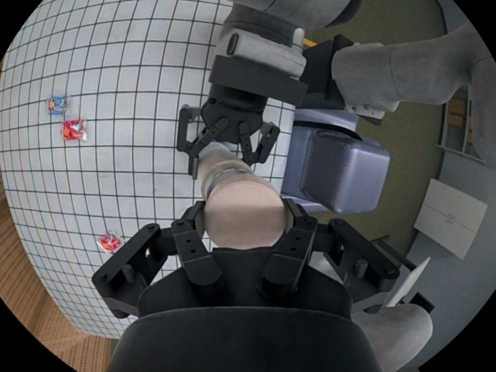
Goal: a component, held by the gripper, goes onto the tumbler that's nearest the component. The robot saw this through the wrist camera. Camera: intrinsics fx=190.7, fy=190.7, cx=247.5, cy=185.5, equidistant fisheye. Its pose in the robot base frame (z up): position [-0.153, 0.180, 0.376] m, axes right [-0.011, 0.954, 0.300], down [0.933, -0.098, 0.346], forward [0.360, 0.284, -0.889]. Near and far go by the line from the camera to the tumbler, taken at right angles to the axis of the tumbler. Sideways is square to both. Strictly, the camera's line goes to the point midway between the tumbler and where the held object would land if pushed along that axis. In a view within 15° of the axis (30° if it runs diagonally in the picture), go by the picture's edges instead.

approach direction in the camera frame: [-0.30, -0.35, 0.89]
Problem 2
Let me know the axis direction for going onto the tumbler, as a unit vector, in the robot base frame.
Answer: [0.00, 0.00, -1.00]
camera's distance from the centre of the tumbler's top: 19.1 cm
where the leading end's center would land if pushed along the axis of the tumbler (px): (236, 195)
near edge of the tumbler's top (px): (220, 172)
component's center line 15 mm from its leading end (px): (244, 216)
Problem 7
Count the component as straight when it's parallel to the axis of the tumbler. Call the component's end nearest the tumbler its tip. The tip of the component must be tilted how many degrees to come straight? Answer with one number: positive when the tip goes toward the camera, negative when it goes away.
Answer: +11.1°
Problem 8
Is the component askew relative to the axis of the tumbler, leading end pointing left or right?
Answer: right
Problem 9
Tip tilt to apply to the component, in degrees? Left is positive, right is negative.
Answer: +12.5°
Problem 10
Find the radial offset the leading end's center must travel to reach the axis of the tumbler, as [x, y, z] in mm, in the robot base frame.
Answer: [-0.2, -1.7, 0.0]
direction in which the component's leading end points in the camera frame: [-0.02, -0.30, 0.95]
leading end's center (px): (244, 208)
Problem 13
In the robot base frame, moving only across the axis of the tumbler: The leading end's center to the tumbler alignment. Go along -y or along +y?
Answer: -y
